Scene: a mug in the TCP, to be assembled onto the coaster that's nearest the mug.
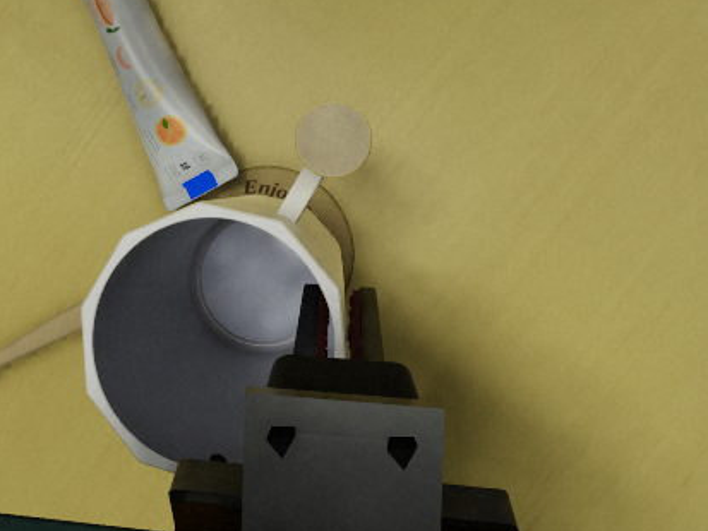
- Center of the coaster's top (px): [265, 253]
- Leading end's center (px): [263, 276]
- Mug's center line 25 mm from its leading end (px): [255, 286]
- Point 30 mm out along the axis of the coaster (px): [255, 262]
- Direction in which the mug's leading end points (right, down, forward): [0.11, 0.06, 0.99]

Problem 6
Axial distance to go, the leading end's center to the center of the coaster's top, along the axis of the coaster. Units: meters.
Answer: Unclear from nearly end-on: about 0.0000 to 0.0290 m. A side view would help.
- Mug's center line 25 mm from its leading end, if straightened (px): [254, 287]
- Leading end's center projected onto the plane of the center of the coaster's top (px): [270, 267]

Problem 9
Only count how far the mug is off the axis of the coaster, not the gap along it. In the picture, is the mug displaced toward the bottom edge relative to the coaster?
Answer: Yes

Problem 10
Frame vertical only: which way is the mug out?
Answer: Toward the bottom

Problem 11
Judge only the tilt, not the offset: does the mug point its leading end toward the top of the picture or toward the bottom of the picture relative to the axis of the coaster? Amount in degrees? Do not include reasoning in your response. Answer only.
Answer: 1 degree down
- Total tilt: 1 degree
